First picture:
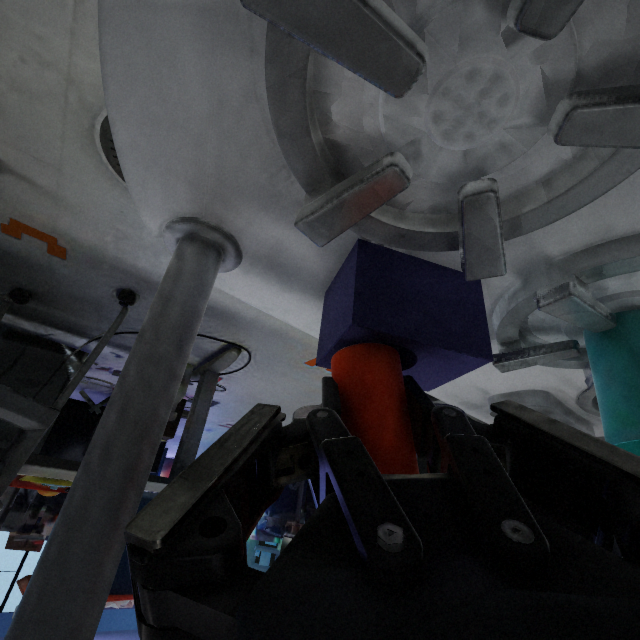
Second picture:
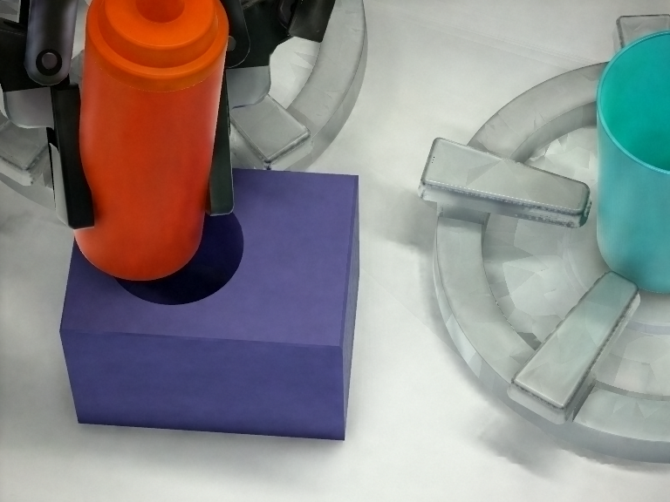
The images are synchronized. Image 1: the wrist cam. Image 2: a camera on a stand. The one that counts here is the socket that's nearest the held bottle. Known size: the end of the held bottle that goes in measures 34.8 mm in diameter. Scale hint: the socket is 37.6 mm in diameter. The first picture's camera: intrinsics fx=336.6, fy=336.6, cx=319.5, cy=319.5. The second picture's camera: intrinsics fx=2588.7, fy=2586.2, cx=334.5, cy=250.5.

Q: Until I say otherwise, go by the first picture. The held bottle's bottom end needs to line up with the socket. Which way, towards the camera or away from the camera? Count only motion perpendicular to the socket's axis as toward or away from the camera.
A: away
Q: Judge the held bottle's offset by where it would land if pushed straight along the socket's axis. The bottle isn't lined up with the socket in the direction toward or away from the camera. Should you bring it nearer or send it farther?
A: Farther
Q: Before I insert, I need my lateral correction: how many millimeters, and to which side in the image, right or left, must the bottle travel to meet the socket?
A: 8 mm, right
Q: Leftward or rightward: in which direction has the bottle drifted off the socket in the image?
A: Leftward
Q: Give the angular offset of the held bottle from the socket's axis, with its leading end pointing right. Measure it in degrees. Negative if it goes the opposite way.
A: -8.3
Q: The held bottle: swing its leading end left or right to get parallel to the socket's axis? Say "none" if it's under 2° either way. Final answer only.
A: right
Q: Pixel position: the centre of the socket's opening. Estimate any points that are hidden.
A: [380, 359]
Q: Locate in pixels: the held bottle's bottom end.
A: [364, 357]
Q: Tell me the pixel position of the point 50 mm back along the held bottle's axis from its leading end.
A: [376, 462]
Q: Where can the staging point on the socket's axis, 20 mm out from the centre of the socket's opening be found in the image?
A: [379, 396]
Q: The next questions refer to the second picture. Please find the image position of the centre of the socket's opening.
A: [174, 245]
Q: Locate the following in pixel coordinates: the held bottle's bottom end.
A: [137, 230]
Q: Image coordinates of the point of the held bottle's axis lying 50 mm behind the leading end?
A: [148, 115]
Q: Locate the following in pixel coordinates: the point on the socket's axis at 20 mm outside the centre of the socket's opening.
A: [169, 204]
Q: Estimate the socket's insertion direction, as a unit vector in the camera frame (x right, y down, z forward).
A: [0.01, 0.53, 0.85]
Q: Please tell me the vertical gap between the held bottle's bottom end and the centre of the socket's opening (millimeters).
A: 3 mm
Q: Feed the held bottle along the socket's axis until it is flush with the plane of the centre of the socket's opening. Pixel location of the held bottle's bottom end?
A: [138, 235]
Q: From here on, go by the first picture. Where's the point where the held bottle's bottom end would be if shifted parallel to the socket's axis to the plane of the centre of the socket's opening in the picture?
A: [364, 353]
